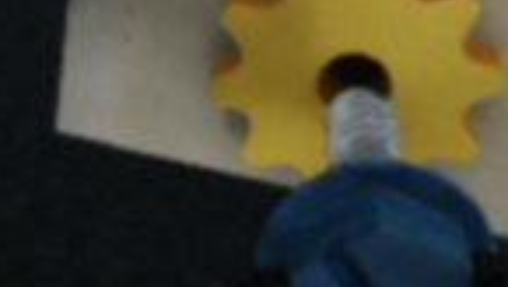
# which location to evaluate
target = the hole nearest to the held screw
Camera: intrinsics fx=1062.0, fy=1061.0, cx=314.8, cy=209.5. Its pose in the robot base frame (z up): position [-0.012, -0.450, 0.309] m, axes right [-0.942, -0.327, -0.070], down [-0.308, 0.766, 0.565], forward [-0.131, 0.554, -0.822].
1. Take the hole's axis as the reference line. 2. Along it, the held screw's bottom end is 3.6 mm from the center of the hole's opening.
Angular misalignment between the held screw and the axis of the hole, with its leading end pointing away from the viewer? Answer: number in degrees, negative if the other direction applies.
3
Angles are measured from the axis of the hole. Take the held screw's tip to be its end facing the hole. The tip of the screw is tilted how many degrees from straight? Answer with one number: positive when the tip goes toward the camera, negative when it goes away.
-3°
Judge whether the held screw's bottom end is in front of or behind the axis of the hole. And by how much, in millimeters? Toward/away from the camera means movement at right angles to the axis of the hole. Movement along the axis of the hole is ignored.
3.7 mm behind
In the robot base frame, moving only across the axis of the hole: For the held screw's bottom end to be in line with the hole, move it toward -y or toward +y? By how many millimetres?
3.4 mm -y
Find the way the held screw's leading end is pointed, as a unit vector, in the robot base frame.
[0.07, 0.07, -1.00]
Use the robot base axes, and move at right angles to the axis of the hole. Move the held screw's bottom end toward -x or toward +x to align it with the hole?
+x
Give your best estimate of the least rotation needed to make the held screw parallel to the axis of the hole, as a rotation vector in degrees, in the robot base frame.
[-4, 4, 0]
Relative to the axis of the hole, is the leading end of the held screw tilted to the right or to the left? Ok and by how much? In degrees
5° left
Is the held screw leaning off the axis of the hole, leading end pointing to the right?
No
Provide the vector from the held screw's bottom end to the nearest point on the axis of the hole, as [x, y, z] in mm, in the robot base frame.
[1.7, -3.4, 0.0]
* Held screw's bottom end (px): [355, 115]
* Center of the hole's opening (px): [354, 87]
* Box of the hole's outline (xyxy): [317, 53, 391, 119]
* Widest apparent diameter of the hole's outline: 74 px
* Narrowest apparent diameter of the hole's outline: 66 px
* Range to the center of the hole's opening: 19.4 cm
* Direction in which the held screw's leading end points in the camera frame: [-0.01, -0.53, 0.85]
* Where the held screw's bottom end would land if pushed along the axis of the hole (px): [356, 105]
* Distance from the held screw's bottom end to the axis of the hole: 3.8 mm
